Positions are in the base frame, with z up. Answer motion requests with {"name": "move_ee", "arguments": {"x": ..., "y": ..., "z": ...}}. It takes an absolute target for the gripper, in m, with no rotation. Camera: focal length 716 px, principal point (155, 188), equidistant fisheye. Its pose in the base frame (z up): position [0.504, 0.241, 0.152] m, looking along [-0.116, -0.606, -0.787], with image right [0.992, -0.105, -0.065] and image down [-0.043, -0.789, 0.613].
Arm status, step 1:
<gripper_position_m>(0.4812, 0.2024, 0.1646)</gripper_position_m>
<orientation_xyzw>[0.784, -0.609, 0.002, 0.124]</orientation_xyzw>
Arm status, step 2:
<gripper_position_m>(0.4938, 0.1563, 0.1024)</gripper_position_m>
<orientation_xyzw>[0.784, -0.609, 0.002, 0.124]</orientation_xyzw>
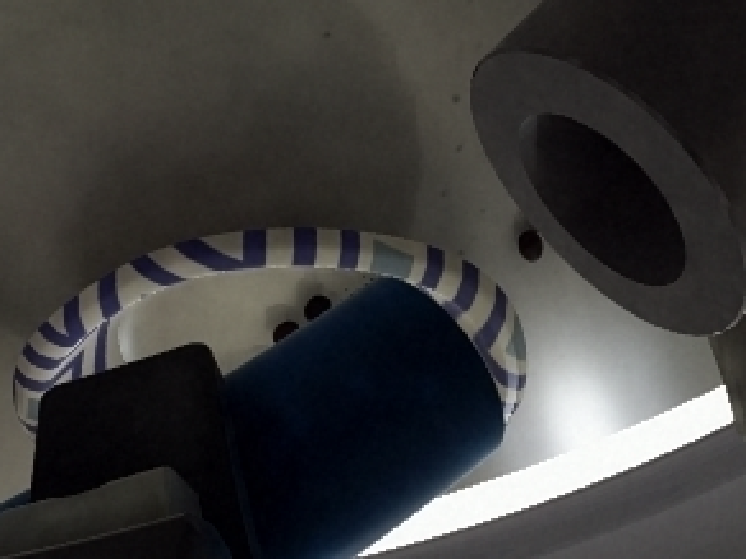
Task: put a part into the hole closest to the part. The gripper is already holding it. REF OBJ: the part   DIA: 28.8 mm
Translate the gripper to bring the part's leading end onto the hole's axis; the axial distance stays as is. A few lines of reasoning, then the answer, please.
Now at (0.4938, 0.1563, 0.1024)
Move by (0.0003, -0.0004, 0.0001)
x: 0.4938 + 0.0003 = 0.4941
y: 0.1563 - 0.0004 = 0.1559
z: 0.1024 + 0.0001 = 0.1025
=> {"name": "move_ee", "arguments": {"x": 0.4941, "y": 0.1559, "z": 0.1025}}
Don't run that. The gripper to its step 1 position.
{"name": "move_ee", "arguments": {"x": 0.4812, "y": 0.2024, "z": 0.1646}}
